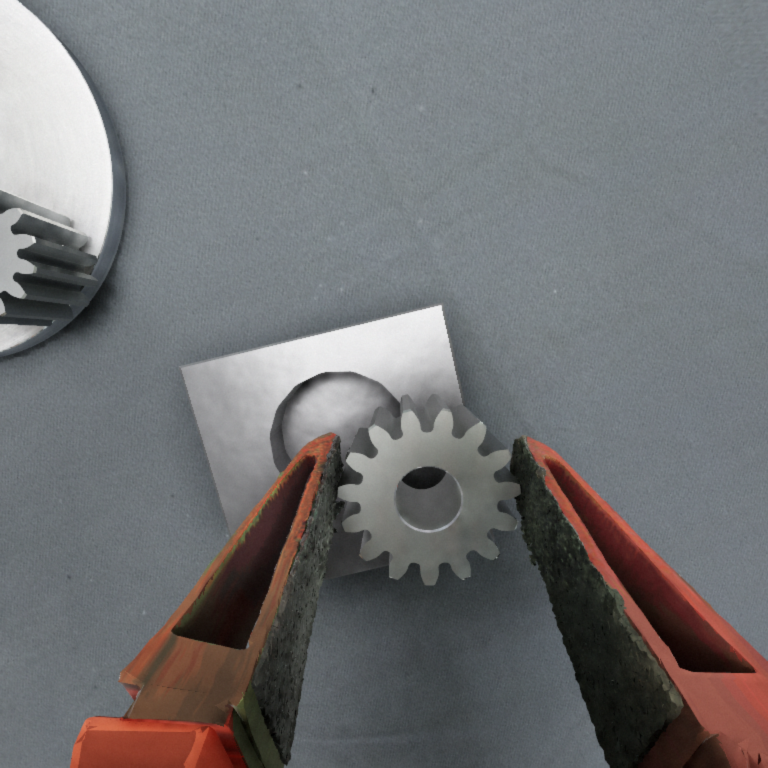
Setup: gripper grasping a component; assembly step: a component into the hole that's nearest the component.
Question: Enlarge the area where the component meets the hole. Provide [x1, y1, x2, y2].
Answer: [170, 200, 600, 630]
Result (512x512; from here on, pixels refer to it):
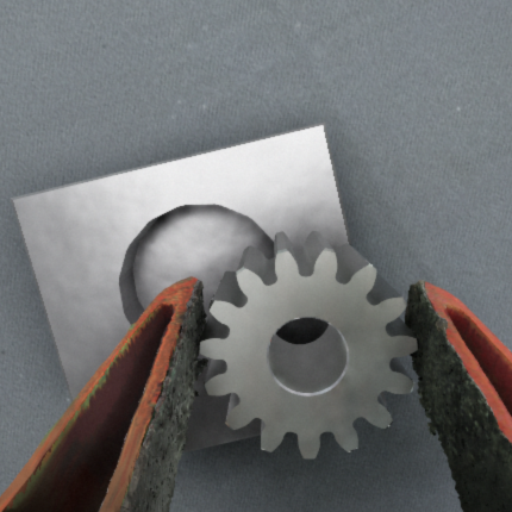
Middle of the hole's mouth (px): [203, 286]
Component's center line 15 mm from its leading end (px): [303, 336]
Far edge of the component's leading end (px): [298, 395]
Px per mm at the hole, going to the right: 3.6
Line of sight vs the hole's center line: 16°
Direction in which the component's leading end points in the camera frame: [0.04, -0.11, 0.99]
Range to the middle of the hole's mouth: 12.5 cm
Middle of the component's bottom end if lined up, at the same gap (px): [197, 301]
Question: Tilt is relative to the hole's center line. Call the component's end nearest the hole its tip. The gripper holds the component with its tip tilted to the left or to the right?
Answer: The tip is tilted to the right.
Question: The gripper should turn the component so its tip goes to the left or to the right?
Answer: So the tip goes to the left.
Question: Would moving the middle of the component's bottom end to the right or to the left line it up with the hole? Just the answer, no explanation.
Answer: Left
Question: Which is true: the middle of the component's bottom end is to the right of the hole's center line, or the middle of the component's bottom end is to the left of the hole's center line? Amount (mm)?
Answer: 25 mm right
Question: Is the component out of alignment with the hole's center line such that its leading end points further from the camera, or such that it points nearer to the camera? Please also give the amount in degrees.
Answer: 0°
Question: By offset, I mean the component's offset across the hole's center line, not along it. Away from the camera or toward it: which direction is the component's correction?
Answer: Toward the camera.
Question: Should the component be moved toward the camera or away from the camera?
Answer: toward the camera
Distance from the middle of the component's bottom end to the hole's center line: 25 mm
